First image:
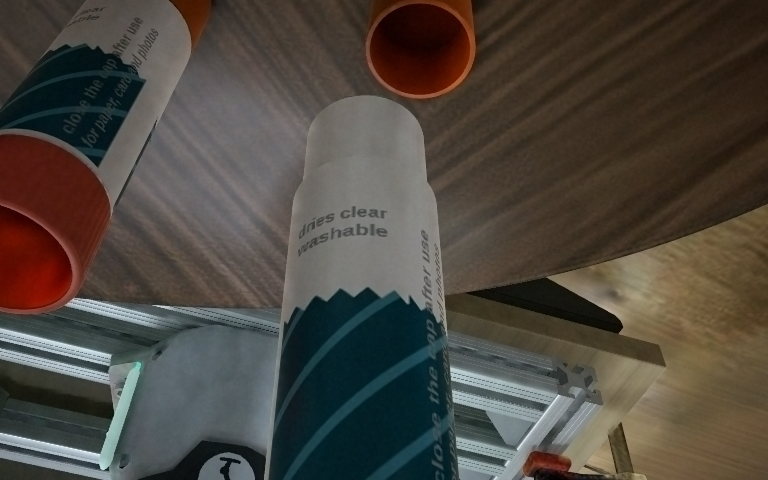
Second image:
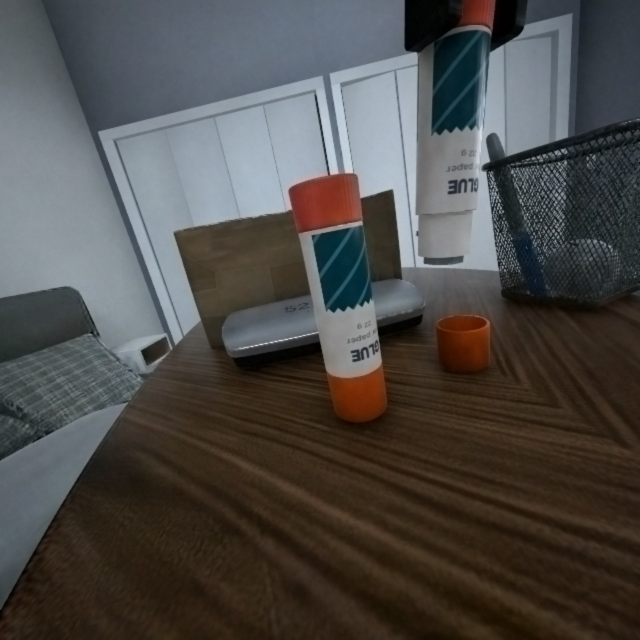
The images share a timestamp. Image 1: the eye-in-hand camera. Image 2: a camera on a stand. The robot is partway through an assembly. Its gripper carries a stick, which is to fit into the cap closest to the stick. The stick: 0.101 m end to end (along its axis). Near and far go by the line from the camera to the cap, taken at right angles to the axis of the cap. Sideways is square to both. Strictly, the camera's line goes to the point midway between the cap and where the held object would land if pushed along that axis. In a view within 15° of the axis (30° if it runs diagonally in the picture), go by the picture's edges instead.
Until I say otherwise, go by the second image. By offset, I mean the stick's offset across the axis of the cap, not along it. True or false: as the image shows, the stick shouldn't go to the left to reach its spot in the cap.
True
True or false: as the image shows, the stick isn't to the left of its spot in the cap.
False
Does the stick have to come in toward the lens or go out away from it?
out
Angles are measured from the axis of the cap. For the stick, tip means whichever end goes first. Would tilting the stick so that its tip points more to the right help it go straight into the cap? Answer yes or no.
yes
